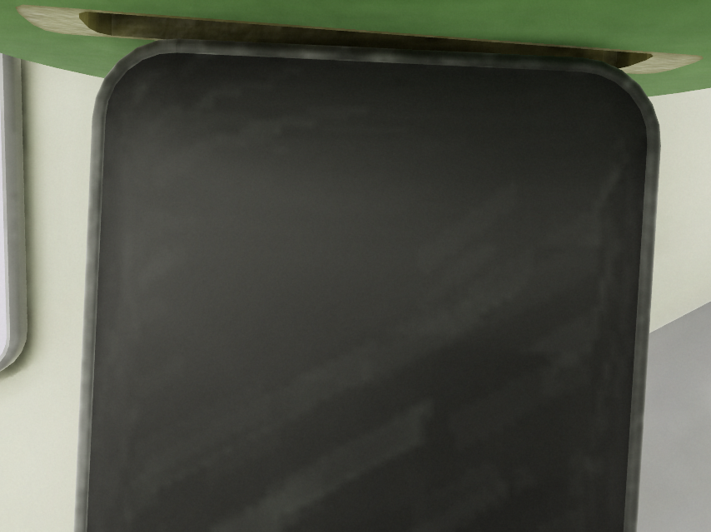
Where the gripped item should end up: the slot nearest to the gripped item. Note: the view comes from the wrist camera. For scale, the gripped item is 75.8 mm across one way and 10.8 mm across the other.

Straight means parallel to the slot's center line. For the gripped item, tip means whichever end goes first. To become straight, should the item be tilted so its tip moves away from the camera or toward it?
It should be tilted so its tip moves toward the camera.
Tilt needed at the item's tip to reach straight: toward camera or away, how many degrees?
Toward, 4°
